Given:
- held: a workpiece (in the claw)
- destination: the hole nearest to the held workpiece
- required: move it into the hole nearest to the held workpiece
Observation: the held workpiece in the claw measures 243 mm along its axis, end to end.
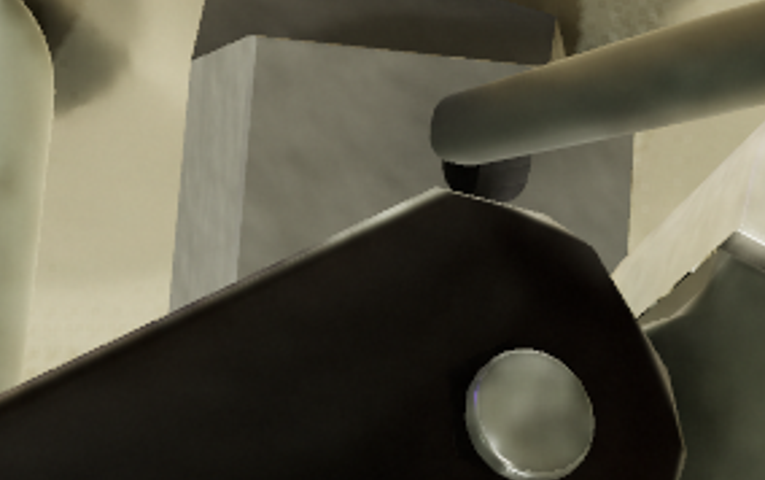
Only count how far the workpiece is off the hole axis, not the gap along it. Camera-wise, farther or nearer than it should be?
Nearer

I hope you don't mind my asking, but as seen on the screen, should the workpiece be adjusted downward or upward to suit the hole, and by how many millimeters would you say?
Downward, 3.3 mm

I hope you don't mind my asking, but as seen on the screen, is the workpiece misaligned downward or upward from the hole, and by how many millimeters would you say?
Upward, 3.3 mm

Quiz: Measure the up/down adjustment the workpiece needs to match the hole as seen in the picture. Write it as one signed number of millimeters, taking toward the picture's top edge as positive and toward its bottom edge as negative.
-3.3 mm

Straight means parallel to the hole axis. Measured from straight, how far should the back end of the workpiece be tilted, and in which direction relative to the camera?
5.8°, away from the camera
